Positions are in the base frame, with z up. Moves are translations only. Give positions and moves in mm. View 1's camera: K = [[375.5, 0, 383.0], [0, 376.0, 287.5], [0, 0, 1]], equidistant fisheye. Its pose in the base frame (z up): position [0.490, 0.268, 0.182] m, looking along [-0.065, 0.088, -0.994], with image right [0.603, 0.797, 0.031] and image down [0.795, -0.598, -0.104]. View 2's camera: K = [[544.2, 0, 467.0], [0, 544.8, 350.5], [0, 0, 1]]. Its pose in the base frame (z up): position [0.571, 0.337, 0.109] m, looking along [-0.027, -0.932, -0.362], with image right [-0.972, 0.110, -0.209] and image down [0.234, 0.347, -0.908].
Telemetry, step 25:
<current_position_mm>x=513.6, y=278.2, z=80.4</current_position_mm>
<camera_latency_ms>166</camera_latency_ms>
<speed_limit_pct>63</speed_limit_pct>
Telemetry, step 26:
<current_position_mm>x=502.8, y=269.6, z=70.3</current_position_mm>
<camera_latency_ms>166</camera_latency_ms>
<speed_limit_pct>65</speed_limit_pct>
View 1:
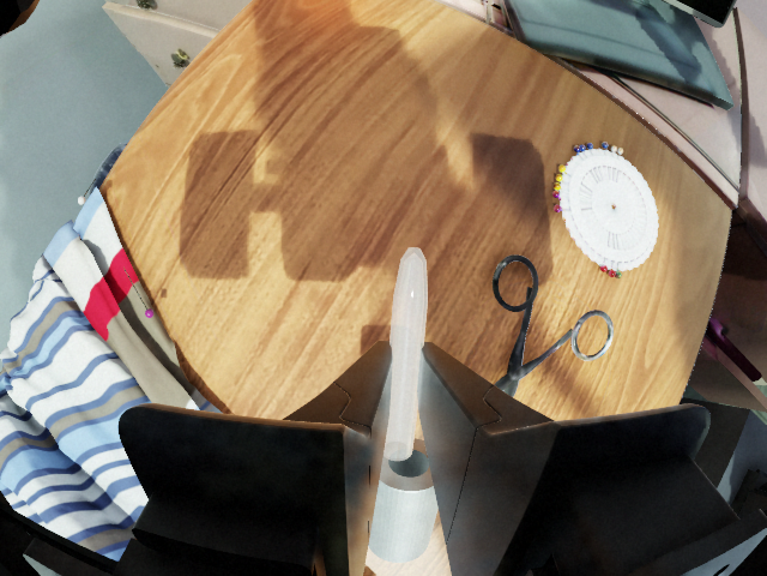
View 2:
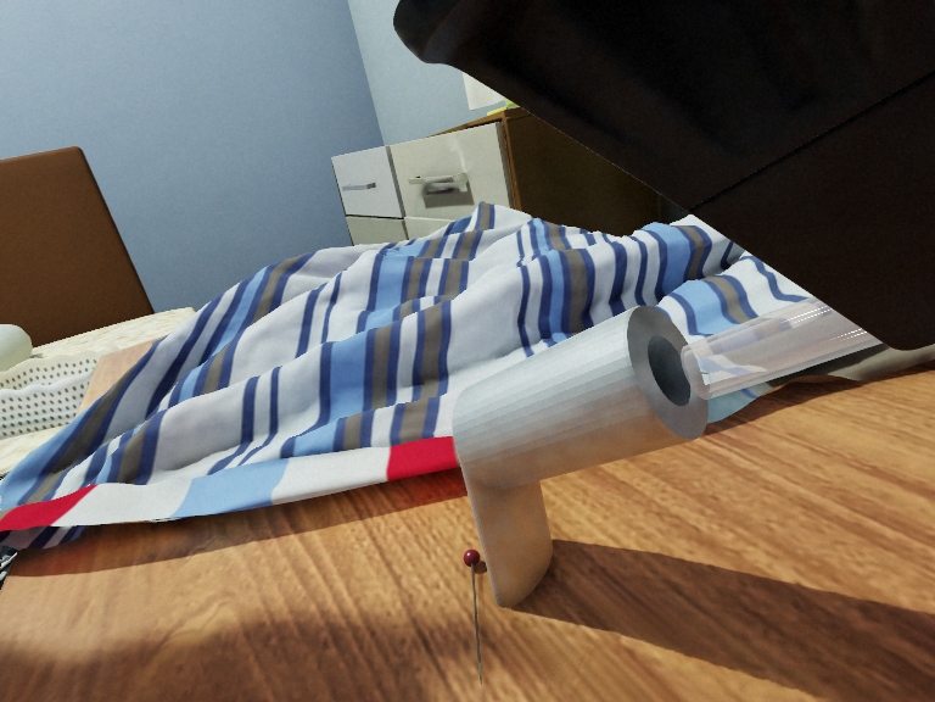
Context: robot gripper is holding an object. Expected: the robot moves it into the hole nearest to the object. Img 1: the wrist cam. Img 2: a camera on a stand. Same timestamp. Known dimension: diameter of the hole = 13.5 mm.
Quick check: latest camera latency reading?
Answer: 166 ms
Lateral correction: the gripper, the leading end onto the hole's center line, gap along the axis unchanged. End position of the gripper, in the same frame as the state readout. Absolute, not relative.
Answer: x=506.6, y=271.8, z=73.5
